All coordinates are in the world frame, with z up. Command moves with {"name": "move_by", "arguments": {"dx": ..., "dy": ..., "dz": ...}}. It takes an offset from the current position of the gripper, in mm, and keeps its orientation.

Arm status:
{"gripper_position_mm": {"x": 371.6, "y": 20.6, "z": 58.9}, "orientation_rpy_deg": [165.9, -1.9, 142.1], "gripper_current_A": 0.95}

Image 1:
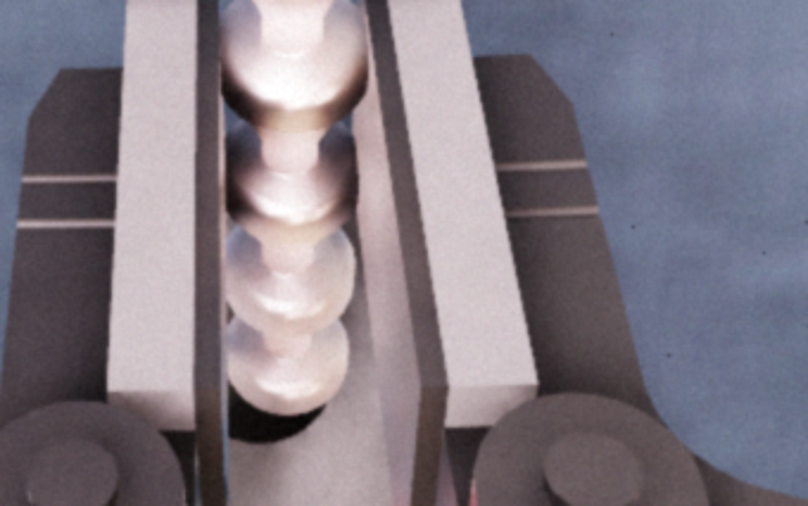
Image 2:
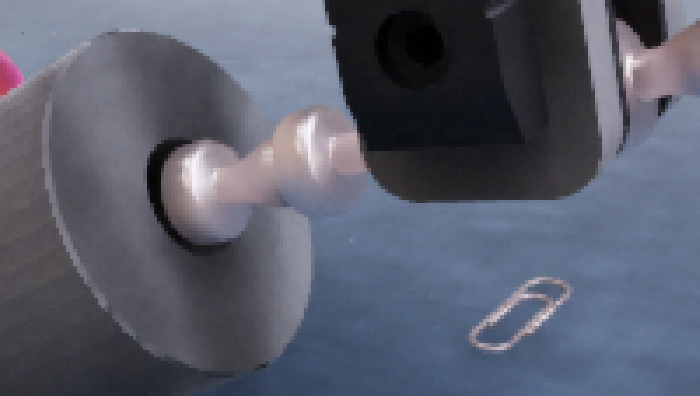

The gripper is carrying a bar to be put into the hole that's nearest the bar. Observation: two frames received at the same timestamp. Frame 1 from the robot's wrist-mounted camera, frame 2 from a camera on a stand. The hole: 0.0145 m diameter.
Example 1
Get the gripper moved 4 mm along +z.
{"name": "move_by", "arguments": {"dx": 0.0, "dy": 0.0, "dz": 4.0}}

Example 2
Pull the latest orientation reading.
[165.9, -1.9, 142.1]
